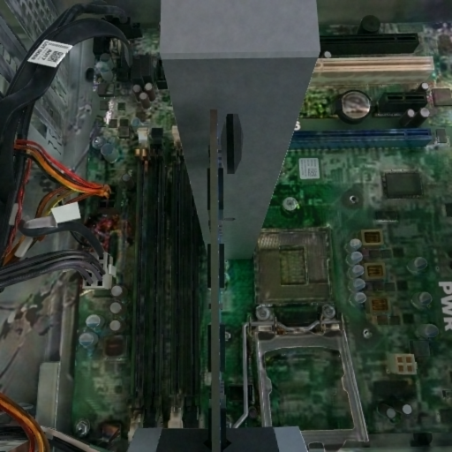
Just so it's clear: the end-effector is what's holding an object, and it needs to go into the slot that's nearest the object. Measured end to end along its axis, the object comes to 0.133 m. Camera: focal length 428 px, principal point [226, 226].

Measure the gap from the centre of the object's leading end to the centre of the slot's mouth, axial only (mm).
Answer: 1.1 mm

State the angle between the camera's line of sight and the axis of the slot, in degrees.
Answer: 65°

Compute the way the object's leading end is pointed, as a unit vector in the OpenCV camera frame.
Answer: [-0.01, -0.98, 0.18]

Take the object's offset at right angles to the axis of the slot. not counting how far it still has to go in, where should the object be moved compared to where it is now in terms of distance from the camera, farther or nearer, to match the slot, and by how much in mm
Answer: farther, 6.4 mm

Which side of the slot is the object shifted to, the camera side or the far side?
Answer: The camera side, 6.4 mm.

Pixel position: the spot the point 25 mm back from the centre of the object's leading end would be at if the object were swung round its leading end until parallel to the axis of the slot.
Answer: [216, 256]

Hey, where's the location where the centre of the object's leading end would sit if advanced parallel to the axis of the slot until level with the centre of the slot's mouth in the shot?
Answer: [215, 136]

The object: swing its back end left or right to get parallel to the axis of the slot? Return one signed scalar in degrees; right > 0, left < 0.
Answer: 0

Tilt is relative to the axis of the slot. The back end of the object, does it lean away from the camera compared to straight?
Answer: Yes

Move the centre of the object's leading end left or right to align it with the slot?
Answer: Right

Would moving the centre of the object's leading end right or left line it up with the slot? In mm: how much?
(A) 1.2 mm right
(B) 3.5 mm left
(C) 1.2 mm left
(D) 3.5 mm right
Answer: D

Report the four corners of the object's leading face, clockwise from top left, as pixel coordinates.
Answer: [209, 109], [217, 109], [219, 163], [214, 163]

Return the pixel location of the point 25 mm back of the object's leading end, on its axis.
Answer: [216, 257]

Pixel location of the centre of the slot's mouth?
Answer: [231, 148]

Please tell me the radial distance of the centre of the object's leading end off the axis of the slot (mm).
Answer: 7.3 mm
